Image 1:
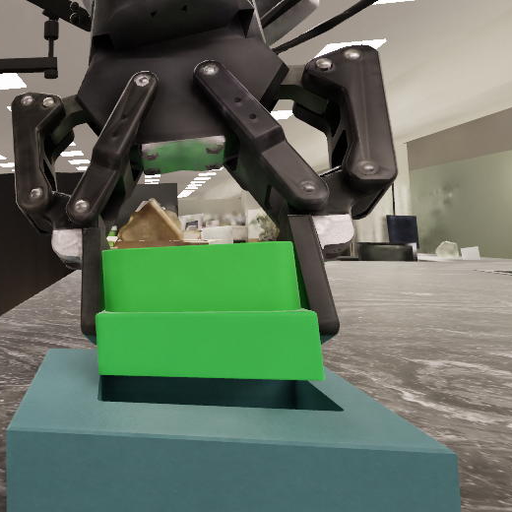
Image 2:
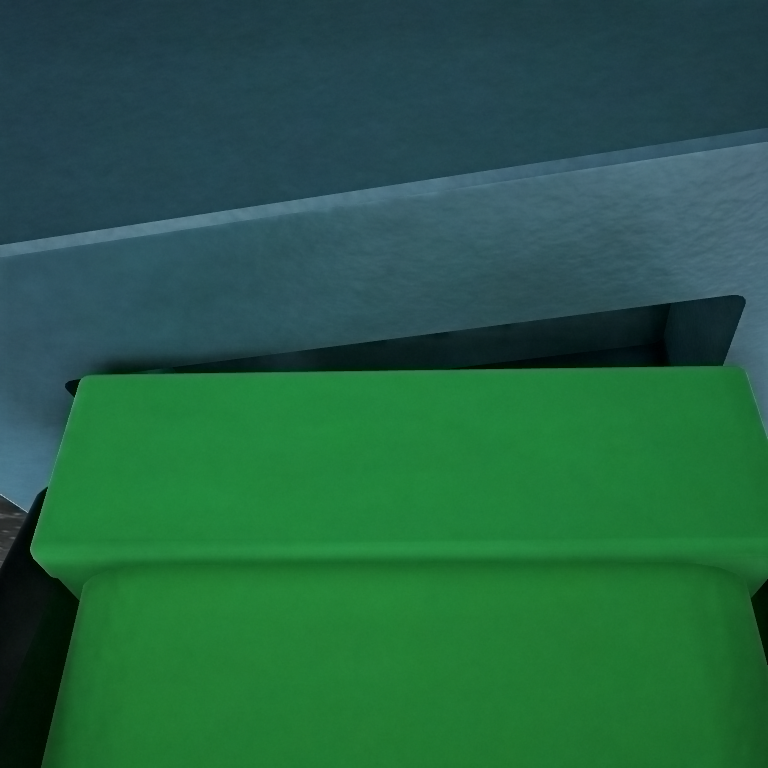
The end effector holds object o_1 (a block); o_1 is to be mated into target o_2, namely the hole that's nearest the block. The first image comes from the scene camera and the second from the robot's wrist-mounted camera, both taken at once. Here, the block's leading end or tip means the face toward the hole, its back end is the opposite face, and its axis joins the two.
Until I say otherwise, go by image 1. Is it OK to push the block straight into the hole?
Not yet. Tilt the block's back end 3 degrees to the right and 5 degrees nearer to the camera, pivoting on its leading end. Roll it 8 degrees anticlockwise, as seen from its back end. Shift the block 1.9 mm nearer to the camera. Then slide it straight in.
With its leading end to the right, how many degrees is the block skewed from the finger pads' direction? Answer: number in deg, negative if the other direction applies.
0
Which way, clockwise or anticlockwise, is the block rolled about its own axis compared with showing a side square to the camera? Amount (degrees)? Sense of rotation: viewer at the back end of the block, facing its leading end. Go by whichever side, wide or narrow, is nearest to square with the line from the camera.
2 degrees anticlockwise
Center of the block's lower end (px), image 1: (201, 366)
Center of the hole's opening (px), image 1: (204, 383)
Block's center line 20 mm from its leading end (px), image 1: (196, 303)
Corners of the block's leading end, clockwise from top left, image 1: (112, 355), (296, 358), (326, 381), (97, 374)
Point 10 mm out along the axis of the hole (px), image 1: (203, 352)
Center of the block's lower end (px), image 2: (409, 453)
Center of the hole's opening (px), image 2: (411, 422)
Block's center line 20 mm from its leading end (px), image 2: (411, 636)
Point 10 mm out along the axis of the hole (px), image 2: (416, 504)
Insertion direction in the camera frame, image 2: [-0.04, -0.86, 0.50]
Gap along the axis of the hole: 4.9 mm
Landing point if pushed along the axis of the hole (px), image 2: (407, 414)
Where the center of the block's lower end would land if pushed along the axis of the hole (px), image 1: (202, 381)
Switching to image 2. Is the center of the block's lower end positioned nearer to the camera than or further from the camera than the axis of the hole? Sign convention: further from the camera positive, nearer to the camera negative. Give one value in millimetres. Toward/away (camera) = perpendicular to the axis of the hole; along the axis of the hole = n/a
-2.0
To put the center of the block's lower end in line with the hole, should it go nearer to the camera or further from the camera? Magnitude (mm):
2.0 mm further
